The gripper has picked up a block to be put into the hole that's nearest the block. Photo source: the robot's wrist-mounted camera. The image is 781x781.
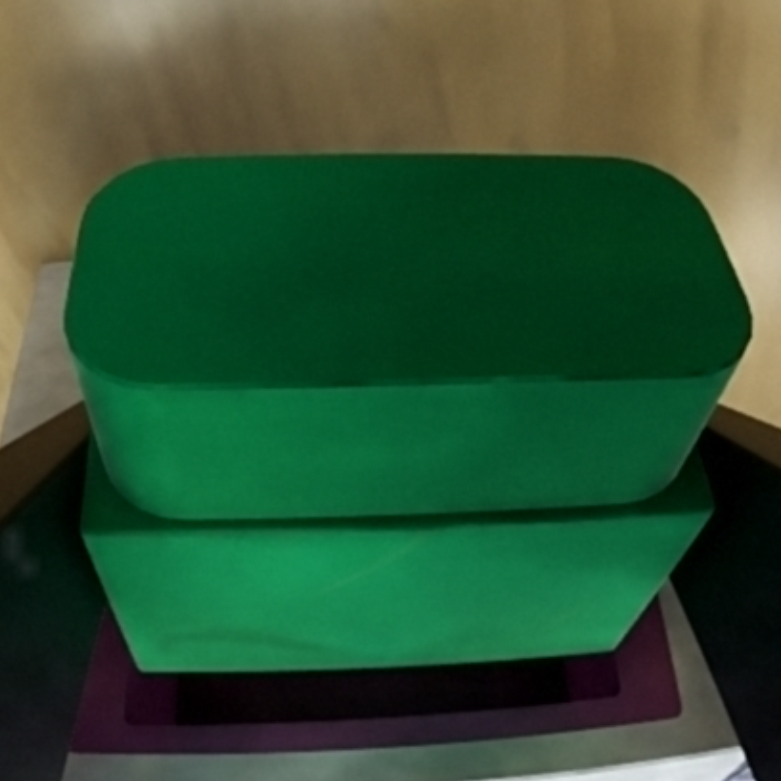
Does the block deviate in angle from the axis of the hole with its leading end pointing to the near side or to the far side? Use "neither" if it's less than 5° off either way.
neither

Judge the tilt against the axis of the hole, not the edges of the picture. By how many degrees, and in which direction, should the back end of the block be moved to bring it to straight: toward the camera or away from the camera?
2°, away from the camera

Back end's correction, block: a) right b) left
b

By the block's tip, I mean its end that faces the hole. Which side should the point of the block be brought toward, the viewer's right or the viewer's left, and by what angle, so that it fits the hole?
The viewer's right, 5°

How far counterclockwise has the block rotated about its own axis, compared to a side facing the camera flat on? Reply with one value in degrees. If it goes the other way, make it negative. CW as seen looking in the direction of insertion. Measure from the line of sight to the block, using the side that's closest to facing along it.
11

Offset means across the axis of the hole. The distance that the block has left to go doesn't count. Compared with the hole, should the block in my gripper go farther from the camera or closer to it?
It should go closer to the camera.

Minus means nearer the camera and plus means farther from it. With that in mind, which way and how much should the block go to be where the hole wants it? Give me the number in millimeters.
-3.6 mm

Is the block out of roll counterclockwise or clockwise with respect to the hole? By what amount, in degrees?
Counterclockwise, 1°

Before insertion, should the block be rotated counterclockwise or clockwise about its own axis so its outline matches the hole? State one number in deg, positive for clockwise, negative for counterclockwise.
1

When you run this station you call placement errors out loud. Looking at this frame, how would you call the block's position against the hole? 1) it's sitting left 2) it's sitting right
2

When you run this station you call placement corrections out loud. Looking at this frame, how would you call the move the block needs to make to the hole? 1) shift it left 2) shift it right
1
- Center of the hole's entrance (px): (366, 601)
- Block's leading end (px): (374, 560)
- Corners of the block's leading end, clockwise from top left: (149, 468), (575, 456), (616, 650), (137, 672)
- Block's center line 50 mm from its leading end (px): (408, 315)
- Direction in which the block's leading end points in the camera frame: [-0.01, 0.63, 0.78]
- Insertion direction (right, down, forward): [0.08, 0.65, 0.75]
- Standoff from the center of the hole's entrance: 5.3 mm
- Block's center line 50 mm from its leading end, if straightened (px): (362, 304)
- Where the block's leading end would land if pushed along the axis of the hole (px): (375, 578)
